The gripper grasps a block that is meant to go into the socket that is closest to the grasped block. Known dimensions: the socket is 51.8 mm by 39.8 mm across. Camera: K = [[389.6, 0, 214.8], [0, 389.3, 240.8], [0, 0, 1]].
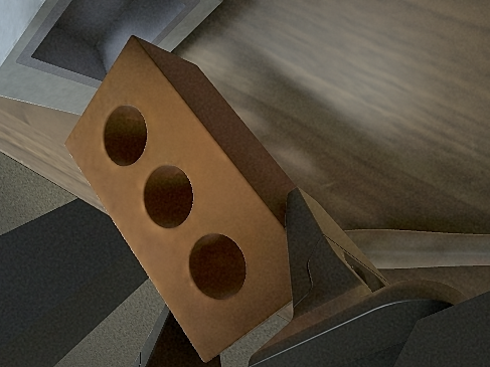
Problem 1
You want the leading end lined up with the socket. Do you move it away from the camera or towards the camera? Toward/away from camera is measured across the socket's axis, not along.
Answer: towards
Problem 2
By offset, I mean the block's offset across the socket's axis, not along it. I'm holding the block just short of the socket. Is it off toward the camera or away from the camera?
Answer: It's off away from the camera.
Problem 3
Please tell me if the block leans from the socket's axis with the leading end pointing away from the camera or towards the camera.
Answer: away
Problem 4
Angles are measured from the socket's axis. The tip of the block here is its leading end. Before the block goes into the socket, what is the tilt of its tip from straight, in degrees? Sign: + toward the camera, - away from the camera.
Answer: -6°
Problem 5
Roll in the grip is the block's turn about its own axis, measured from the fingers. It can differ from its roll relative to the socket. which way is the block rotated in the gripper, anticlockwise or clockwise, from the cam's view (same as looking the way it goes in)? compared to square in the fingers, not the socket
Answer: clockwise
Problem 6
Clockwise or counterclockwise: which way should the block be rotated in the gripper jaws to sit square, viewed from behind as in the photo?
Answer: Counterclockwise
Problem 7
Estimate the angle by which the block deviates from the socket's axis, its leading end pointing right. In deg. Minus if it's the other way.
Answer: -14
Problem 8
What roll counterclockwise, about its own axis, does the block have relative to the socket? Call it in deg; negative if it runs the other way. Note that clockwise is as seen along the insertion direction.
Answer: -1
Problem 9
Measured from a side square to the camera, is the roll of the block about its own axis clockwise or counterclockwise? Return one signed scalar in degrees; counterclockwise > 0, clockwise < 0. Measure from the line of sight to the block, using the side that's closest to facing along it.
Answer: +27
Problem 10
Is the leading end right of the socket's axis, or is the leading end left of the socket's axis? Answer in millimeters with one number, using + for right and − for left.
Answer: -2
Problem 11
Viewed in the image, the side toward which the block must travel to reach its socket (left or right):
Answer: Right
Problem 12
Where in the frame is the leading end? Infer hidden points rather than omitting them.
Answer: x=131, y=103
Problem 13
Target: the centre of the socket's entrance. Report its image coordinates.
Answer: x=109, y=31
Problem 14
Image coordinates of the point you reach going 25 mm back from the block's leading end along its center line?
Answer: x=165, y=149
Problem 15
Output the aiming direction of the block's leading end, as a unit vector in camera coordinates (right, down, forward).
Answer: [-0.56, -0.79, 0.25]
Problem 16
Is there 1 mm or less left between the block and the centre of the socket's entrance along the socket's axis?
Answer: no
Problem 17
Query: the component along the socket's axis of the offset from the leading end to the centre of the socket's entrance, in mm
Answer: 30
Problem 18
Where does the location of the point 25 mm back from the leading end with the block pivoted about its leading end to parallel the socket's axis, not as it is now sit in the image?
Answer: x=151, y=158
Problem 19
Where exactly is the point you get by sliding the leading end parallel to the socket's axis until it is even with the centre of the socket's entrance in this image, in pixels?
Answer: x=108, y=40
